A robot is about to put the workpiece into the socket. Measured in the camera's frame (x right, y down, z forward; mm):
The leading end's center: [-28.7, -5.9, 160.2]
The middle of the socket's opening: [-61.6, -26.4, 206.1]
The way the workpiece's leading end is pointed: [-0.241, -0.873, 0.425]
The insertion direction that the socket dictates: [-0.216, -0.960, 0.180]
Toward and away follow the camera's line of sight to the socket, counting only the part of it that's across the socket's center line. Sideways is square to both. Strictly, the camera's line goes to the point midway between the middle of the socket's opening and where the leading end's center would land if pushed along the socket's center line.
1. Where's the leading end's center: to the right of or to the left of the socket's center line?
right
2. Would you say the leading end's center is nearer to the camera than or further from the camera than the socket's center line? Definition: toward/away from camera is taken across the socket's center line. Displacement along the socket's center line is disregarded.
nearer
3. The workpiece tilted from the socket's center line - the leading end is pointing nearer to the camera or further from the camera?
further
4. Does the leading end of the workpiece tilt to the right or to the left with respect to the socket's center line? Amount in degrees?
0.9° right
